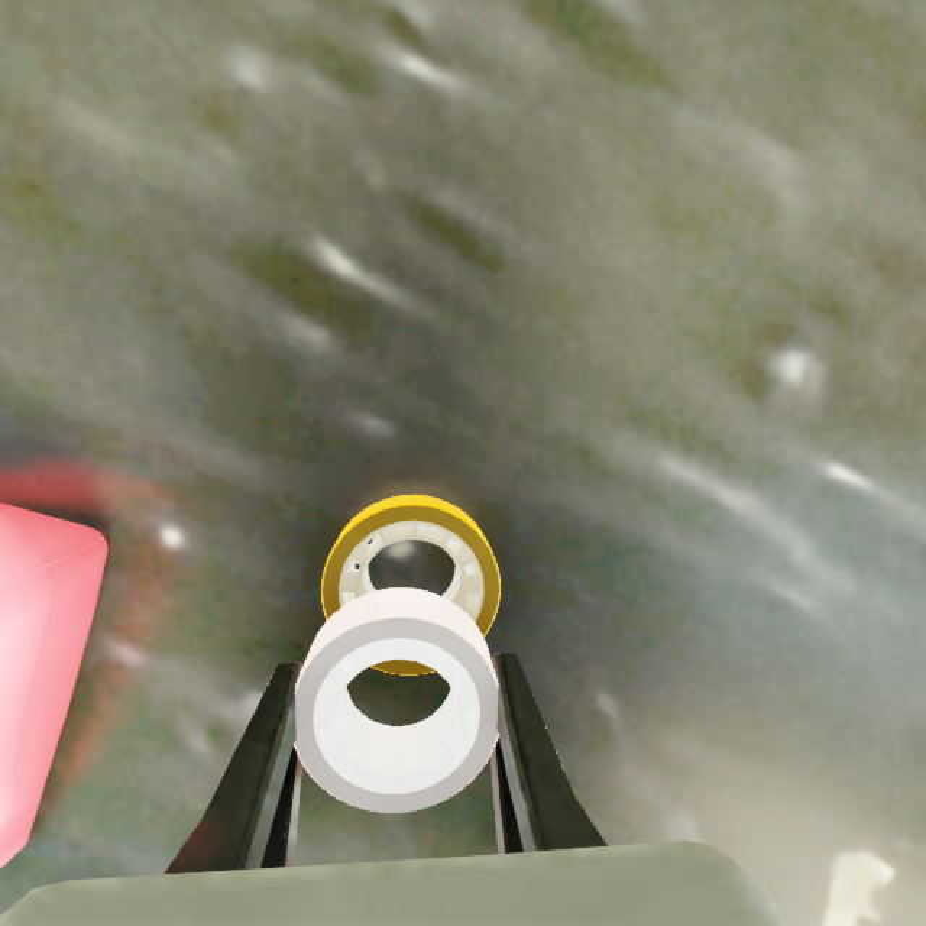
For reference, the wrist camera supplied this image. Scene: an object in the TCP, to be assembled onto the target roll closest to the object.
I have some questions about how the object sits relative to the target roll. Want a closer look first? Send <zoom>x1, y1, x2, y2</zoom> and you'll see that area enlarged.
<zoom>120, 446, 600, 926</zoom>
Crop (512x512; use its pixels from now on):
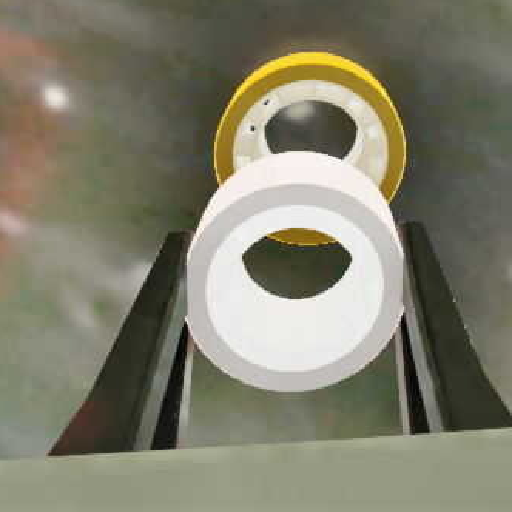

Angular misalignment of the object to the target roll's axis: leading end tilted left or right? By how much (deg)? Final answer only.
0.1 degrees right

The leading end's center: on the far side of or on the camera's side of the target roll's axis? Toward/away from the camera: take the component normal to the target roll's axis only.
far side
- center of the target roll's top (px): (311, 155)
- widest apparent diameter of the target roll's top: 192 px
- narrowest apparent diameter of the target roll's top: 182 px
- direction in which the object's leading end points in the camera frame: [-0.09, -0.12, 0.99]
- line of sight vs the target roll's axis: 19.8 degrees
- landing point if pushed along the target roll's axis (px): (298, 241)
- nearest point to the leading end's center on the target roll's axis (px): (311, 159)
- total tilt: 0.2 degrees
